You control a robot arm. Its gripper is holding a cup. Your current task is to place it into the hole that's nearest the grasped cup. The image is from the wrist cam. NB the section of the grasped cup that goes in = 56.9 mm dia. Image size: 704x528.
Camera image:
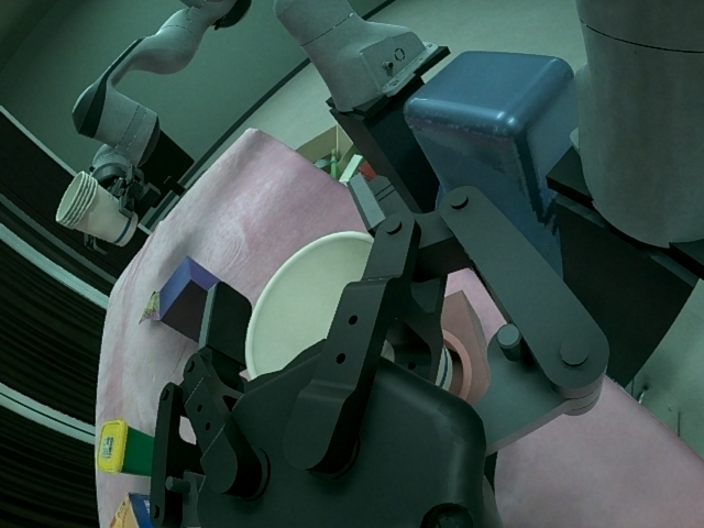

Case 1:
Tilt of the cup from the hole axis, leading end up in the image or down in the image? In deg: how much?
Down, 1°

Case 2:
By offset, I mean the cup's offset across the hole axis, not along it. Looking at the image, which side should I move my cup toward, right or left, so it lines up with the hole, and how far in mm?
Left, 1 mm

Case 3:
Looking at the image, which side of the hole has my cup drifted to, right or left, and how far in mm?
Right, 1 mm

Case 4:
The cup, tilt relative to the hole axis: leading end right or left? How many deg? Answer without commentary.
Right, 1°

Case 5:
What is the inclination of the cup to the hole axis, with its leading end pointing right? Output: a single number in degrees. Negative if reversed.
+1

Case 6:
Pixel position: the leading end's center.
(408, 375)

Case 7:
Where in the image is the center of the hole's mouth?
(415, 378)

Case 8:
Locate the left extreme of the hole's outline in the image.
(372, 387)

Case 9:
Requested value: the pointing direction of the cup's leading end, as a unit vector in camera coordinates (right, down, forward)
[0.55, 0.52, 0.65]

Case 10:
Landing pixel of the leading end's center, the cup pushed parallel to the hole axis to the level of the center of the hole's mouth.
(418, 381)

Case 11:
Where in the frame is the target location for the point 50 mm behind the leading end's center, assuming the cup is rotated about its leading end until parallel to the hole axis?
(362, 345)
